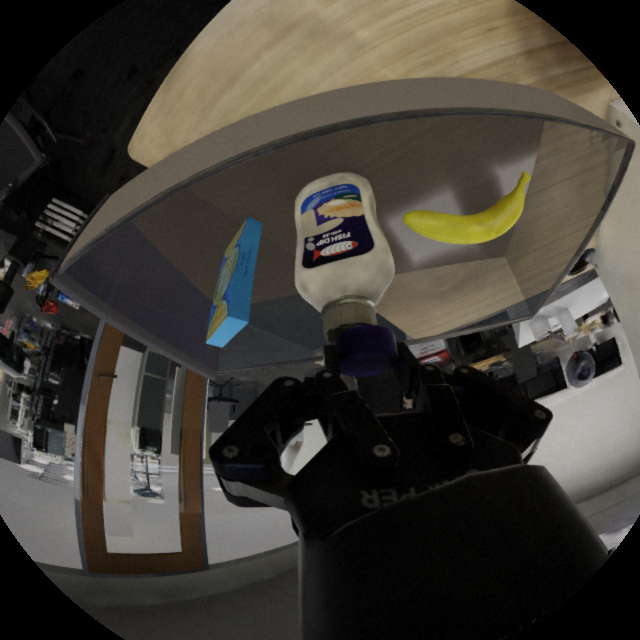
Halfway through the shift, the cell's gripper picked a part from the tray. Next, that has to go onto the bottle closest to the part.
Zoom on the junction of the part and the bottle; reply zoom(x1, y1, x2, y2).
zoom(310, 280, 440, 410)
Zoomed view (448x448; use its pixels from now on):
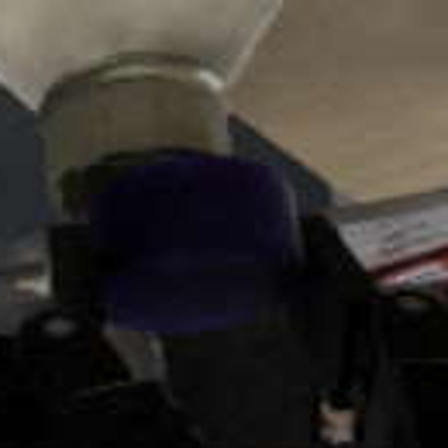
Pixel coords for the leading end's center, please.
(186, 210)
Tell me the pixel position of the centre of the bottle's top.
(143, 191)
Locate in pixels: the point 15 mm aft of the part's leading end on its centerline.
(195, 283)
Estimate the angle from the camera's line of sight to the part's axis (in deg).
63 deg
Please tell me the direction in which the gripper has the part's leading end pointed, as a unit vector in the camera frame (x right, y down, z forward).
[-0.04, -0.85, 0.53]
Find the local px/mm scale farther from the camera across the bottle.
2.2
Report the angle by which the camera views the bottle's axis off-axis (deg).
66 deg
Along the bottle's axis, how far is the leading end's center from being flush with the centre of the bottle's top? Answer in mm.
5 mm
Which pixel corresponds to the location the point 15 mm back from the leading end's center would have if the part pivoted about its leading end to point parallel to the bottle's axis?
(196, 284)
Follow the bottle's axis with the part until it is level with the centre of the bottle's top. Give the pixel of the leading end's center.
(183, 187)
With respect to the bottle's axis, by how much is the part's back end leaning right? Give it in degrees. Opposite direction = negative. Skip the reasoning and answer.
0
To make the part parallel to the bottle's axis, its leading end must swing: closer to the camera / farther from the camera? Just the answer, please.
closer
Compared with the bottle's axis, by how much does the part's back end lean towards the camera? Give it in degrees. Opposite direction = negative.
4
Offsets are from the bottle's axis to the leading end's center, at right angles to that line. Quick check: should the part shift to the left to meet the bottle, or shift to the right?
It should shift to the left.
